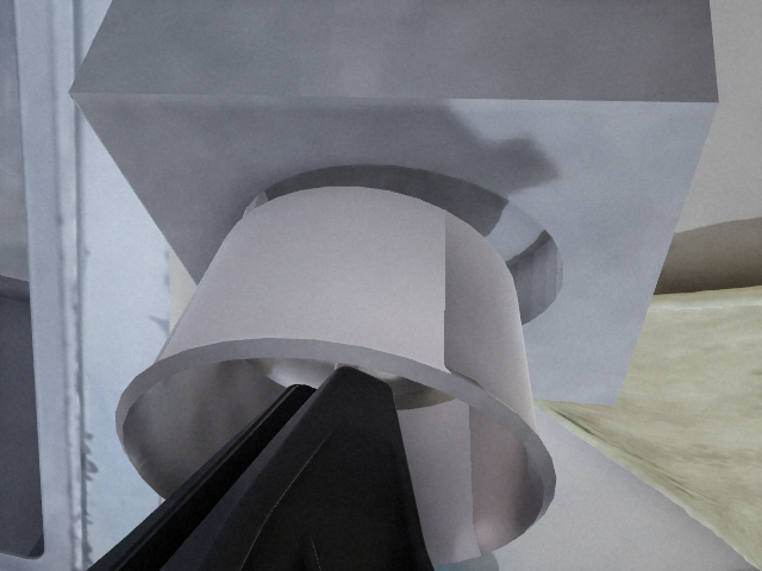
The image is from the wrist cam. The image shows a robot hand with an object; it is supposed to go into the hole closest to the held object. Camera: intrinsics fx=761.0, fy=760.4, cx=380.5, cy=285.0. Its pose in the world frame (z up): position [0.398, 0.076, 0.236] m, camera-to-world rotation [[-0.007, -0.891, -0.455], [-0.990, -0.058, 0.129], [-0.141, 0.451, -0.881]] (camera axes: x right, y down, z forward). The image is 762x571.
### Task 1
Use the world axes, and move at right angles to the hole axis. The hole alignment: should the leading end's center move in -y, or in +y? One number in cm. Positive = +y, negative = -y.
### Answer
-0.52
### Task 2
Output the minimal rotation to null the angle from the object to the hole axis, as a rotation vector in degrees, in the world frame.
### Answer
[-2, -12, -1]
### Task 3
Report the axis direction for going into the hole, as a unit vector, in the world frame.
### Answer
[0.54, -0.04, -0.84]
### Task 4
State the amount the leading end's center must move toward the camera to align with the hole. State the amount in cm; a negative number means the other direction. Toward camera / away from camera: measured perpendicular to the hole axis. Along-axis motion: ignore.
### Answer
0.06
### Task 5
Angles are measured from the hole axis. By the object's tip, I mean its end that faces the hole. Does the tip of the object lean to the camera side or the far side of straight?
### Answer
It leans to the far side, by 12°.
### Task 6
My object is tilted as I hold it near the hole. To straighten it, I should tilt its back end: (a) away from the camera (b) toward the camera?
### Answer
a
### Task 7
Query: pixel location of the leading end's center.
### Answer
(364, 300)
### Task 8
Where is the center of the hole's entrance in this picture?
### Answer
(398, 268)
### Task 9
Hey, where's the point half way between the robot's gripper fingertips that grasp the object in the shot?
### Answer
(336, 384)
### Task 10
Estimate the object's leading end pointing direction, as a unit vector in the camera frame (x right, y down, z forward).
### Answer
[0.13, -0.74, 0.66]
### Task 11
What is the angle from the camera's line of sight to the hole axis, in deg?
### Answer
59
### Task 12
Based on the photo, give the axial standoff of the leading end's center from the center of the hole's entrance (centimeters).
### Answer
0.78
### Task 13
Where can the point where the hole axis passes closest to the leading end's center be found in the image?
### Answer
(392, 304)
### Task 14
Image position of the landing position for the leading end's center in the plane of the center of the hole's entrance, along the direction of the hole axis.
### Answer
(371, 265)
